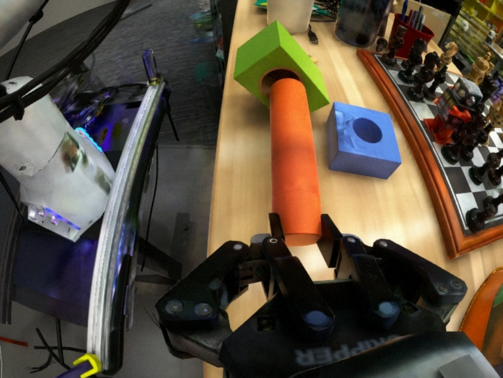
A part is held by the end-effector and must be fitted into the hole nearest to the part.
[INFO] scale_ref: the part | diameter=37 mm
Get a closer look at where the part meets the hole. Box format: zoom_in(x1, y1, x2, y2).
zoom_in(190, 50, 360, 220)
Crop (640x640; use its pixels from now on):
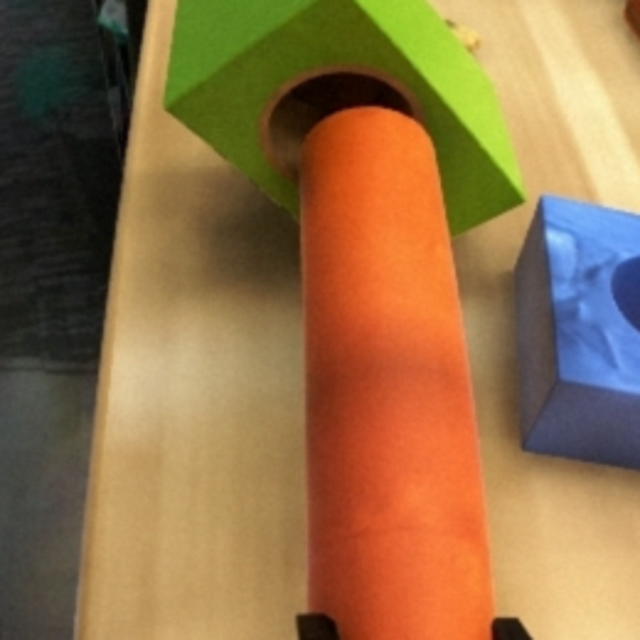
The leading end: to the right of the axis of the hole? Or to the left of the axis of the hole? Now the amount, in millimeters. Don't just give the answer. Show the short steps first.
Leading end at (366, 158), hole at (342, 133)
Gap along the axis ≈ 5.8 mm
Pushed straight in, it lands at (365, 145)
Its miss has a component of 21.0 px to the right
Scale that way ≈ 3.65 px/mm
Offset = 21.0 / 3.65 = 5.8 mm
Answer: Right, 5.8 mm
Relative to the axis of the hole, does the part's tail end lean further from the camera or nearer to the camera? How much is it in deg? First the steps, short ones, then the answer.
Leading end at (366, 158)
50 mm back along its center line: (380, 296)
If it were straight, that would be at (382, 293)
The difference has a component of 3.1 px further from the camera
At about 2.82 px/mm, that's 3.1 / 2.82 = 1.1 mm
Its tail end leans asin(1.1 / 50) = 1° that way, so its leading end points nearer to the camera
Answer: Further, 1 degree
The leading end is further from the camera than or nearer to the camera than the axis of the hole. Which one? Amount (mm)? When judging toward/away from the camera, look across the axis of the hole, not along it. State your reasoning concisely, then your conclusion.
Leading end at (366, 158), hole at (342, 133)
Gap along the axis ≈ 5.8 mm
Pushed straight in, it lands at (365, 145)
Its miss has a component of 14.5 px further from the camera
Scale that way ≈ 2.81 px/mm
Offset = 14.5 / 2.81 = 5.2 mm
Answer: Further, 5.2 mm
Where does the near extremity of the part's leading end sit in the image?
(361, 105)
